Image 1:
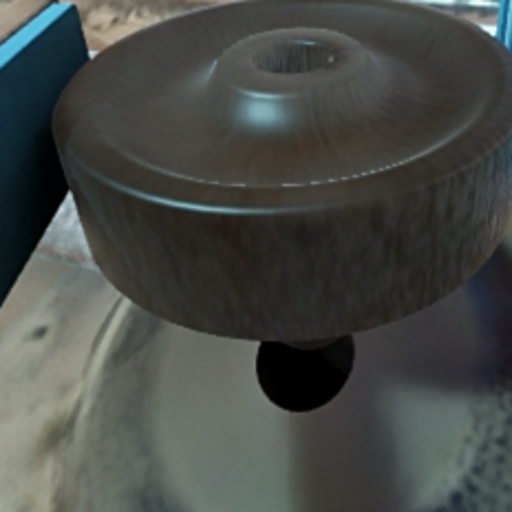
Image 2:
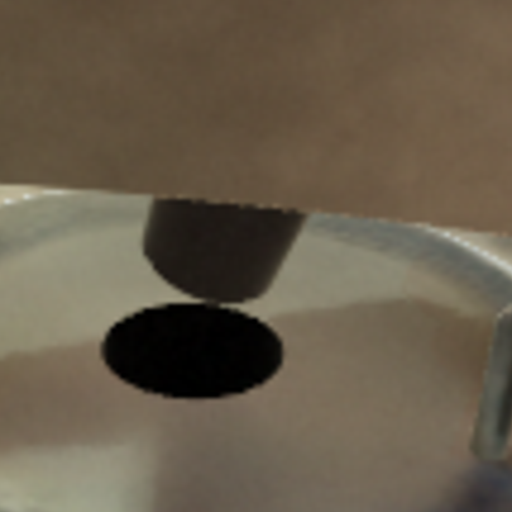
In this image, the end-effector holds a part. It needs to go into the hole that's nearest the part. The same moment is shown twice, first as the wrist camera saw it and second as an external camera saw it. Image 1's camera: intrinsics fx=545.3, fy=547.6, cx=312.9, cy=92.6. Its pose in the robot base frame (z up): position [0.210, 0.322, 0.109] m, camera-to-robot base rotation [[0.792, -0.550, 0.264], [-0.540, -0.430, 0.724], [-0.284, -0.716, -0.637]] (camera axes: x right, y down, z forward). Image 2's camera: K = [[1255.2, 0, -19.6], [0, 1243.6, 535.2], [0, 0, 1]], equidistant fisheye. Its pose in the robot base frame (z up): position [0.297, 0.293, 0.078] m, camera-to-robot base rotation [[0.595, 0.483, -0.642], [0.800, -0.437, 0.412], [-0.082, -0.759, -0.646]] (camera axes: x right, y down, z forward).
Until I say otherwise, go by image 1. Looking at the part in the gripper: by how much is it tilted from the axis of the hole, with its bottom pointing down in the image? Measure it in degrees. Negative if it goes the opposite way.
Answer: +13
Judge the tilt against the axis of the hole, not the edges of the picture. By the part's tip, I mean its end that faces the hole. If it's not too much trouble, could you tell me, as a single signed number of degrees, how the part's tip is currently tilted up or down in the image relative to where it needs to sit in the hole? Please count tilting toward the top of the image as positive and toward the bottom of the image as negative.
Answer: -13°
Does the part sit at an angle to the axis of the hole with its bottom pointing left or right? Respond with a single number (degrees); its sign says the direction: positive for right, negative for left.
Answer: -13
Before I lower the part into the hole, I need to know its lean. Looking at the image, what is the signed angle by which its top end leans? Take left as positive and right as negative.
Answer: -13°
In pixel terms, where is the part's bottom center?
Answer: (309, 318)
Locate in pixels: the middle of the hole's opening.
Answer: (304, 354)
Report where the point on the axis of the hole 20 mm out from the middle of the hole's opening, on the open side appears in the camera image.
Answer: (272, 309)
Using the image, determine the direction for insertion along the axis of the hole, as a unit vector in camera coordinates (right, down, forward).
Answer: [0.28, 0.72, 0.64]
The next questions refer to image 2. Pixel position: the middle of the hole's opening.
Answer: (192, 348)
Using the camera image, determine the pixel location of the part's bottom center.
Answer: (206, 262)
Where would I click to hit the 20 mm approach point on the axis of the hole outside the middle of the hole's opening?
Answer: (194, 193)
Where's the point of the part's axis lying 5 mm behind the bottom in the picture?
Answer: (219, 227)
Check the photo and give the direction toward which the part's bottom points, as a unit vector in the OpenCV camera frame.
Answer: [-0.16, 0.59, 0.79]
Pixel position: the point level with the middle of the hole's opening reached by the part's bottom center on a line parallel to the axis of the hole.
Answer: (203, 373)
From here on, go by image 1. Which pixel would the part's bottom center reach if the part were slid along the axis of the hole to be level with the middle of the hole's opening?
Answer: (330, 350)
